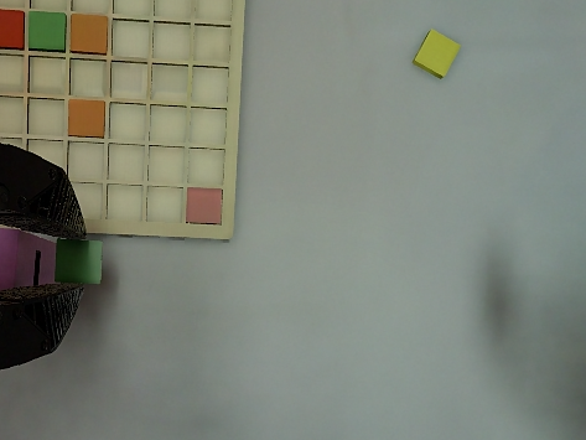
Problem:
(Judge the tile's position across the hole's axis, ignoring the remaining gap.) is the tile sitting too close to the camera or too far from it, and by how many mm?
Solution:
too close to the camera, 5.1 mm
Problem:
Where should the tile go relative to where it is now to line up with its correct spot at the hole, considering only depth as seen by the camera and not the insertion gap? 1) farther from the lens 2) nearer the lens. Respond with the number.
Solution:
1
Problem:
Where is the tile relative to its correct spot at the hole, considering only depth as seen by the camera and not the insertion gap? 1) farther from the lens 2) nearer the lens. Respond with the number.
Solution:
2
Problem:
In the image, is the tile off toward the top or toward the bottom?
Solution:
Top
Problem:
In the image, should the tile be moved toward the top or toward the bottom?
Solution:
Bottom
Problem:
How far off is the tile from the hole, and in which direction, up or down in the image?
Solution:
9.6 mm up
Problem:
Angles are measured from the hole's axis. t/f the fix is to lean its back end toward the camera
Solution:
true
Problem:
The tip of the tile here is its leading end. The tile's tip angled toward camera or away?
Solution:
toward
